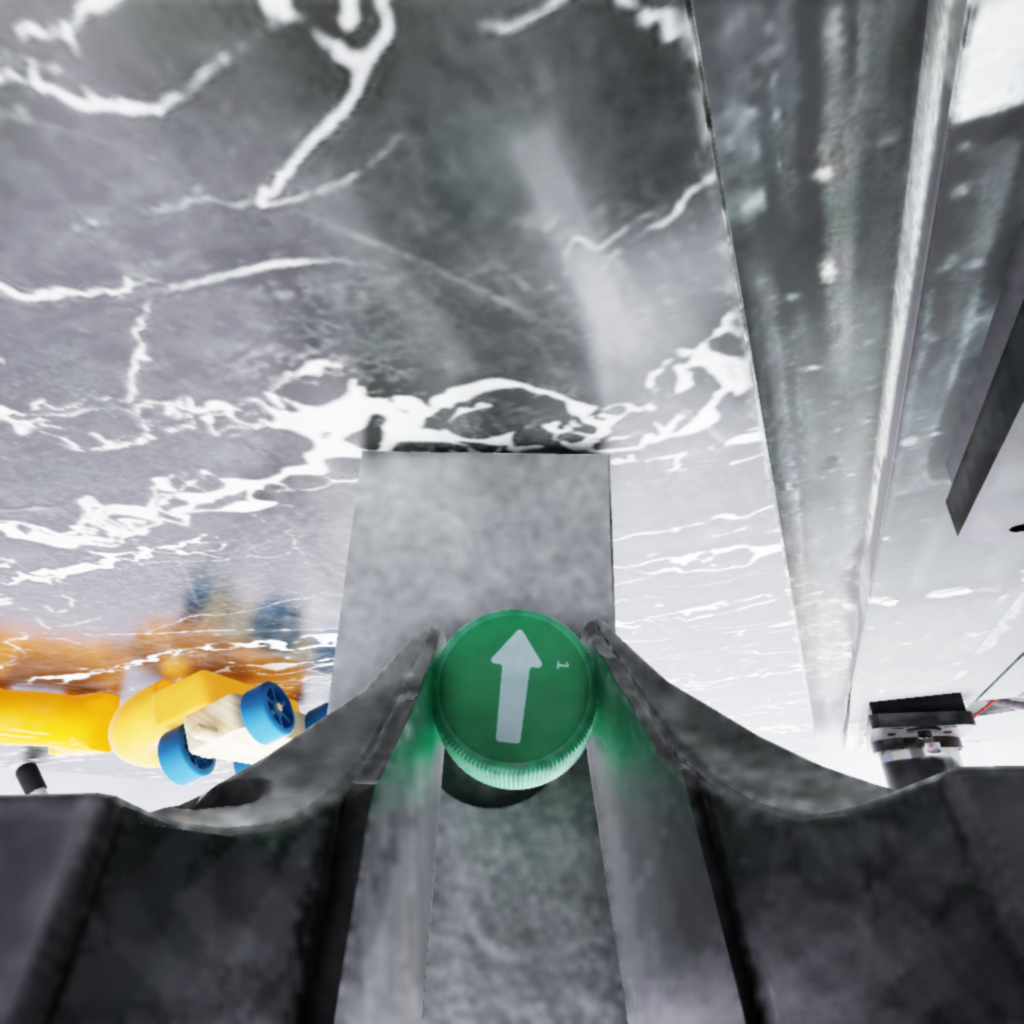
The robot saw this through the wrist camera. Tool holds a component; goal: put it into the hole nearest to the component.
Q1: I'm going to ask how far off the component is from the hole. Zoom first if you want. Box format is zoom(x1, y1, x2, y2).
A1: zoom(370, 510, 750, 890)
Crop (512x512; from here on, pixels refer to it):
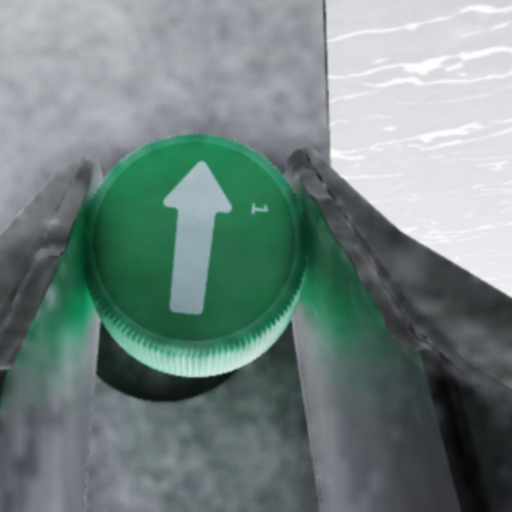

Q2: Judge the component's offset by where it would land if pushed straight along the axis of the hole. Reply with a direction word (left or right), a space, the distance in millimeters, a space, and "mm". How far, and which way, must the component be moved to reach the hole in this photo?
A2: left 5 mm

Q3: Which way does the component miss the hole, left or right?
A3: right

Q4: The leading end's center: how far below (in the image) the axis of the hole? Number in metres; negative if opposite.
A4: -0.001

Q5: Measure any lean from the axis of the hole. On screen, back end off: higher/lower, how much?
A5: Higher, 5°

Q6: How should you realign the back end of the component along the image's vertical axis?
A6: Tilt it down
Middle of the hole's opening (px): (165, 290)
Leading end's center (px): (195, 264)
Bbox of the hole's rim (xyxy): [62, 188, 268, 401]
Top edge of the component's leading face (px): (195, 162)
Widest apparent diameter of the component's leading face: 215 px
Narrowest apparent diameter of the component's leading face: 213 px
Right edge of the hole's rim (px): (268, 290)
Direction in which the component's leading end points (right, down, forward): [0.02, 0.51, 0.86]
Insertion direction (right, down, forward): [0.02, 0.43, 0.90]
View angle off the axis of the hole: 9 degrees

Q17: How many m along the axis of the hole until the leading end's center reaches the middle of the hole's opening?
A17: Hard to tell when looking along the axis: about 0.015 to 0.032 m. A side view would help.
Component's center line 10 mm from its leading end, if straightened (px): (194, 250)
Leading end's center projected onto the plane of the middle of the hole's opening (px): (197, 286)
